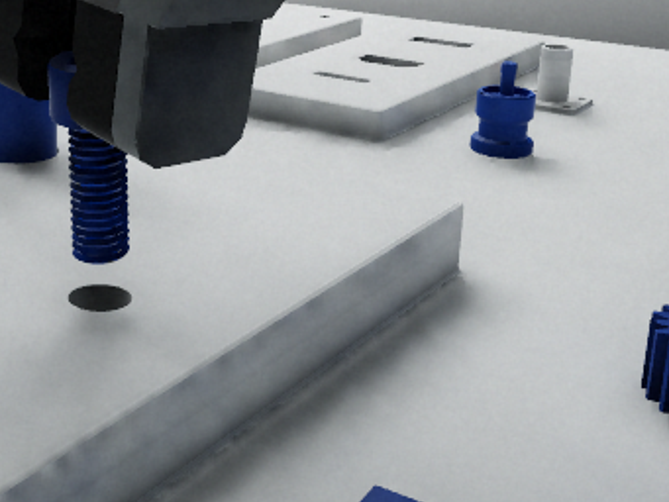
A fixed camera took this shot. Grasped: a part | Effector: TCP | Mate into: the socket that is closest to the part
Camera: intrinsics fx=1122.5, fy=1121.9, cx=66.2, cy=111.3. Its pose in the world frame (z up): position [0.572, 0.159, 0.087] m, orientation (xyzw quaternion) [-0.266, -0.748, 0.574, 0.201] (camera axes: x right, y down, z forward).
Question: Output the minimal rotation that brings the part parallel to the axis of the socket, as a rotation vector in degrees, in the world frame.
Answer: [1, -3, 0]
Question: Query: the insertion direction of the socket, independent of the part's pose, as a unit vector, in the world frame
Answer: [0.00, 0.00, -1.00]
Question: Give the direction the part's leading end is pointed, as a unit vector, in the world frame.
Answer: [-0.06, -0.02, -1.00]
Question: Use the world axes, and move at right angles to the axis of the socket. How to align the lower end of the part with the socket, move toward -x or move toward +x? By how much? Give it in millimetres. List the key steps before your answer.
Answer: Move to the right ≈ -0.1 mm, along [-0.76, 0.65, 0.00]
Move away from the viewer ≈ 0.6 mm, along [-0.65, -0.76, 0.00]
x: -0.1 × -0.76 + 0.6 × -0.65 = -0.3 mm
So: -x, 0.3 mm
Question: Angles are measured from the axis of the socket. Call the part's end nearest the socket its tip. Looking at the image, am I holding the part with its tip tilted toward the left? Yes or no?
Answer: No
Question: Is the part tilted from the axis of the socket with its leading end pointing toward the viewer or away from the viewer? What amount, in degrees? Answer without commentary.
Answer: Away, 3°
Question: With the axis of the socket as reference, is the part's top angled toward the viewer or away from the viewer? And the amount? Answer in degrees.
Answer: Toward, 3°
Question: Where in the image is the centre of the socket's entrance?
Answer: (100, 297)
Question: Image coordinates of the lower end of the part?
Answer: (100, 252)
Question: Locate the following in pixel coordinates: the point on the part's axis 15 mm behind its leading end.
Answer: (97, 153)
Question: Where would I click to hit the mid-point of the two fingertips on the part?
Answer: (91, 119)
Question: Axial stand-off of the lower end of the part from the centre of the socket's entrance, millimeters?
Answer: 7.0 mm
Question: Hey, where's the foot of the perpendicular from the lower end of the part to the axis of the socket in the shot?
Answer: (100, 251)
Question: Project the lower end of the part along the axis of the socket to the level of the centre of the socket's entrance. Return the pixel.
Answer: (100, 298)
